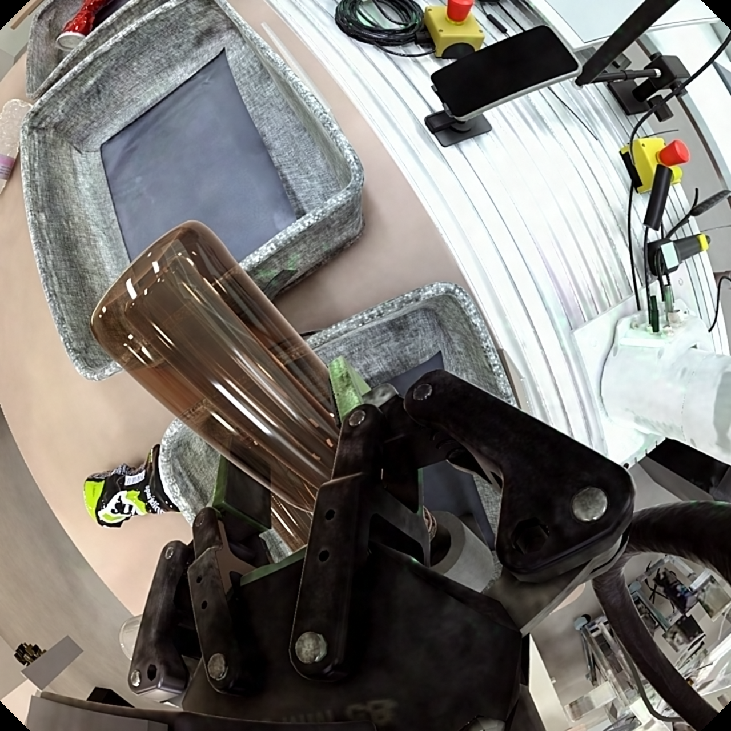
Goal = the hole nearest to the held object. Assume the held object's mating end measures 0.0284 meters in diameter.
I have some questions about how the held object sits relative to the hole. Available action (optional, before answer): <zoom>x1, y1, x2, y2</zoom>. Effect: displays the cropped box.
<zoom>390, 480, 490, 580</zoom>
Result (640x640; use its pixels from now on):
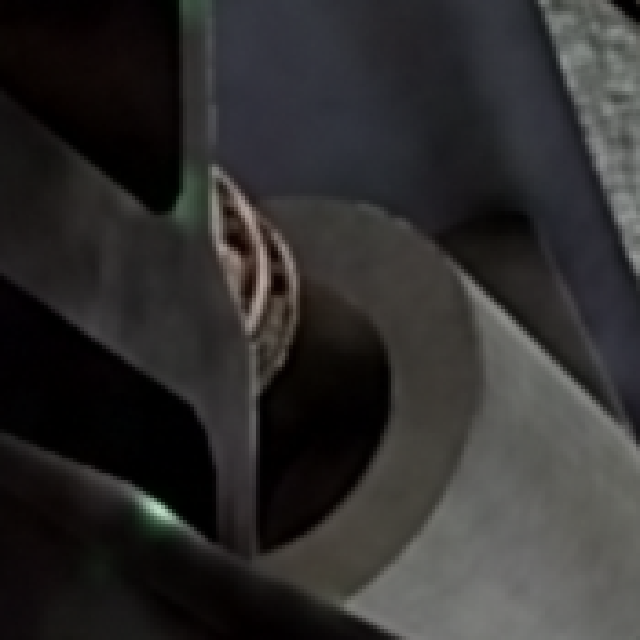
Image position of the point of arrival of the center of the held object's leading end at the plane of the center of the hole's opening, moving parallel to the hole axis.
[263, 390]
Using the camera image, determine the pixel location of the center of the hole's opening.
[244, 415]
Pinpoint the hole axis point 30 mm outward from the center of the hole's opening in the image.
[94, 301]
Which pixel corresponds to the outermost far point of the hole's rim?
[148, 341]
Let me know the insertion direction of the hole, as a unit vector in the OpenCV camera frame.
[0.58, 0.70, 0.42]
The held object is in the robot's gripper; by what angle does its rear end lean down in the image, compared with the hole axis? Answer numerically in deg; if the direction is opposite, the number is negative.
1
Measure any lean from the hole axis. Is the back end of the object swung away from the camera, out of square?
No
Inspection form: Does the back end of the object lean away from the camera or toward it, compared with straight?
The back end leans 6° toward the camera.
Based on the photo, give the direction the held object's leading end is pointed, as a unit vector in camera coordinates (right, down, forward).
[0.54, 0.67, 0.51]
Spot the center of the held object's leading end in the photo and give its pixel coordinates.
[179, 324]
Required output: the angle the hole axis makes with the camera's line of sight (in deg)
36
